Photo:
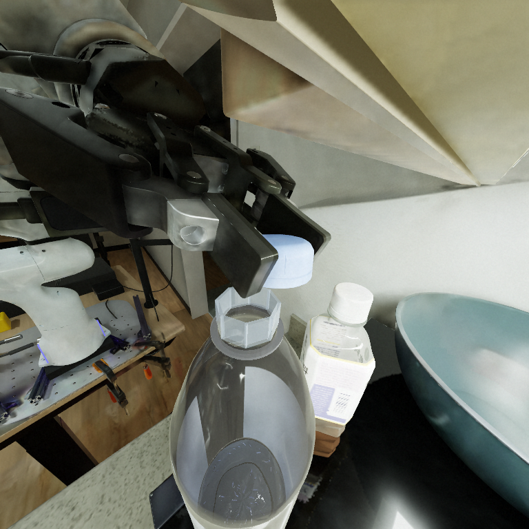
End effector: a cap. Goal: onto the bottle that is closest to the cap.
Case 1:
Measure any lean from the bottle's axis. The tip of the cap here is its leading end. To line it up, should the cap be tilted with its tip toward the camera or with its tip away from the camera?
Tilt it 6.2° with its tip away from the camera.

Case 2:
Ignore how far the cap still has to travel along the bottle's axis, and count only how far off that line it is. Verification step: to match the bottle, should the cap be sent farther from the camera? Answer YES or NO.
NO

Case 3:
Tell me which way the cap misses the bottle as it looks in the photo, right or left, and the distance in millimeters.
Right, 10.5 millimeters

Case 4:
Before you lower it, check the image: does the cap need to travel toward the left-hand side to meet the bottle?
Yes

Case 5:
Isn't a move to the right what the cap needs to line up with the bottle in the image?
No

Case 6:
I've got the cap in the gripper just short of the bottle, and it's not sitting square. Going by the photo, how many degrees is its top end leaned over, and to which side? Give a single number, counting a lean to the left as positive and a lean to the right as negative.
2.2°

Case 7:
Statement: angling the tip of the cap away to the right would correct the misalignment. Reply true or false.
false
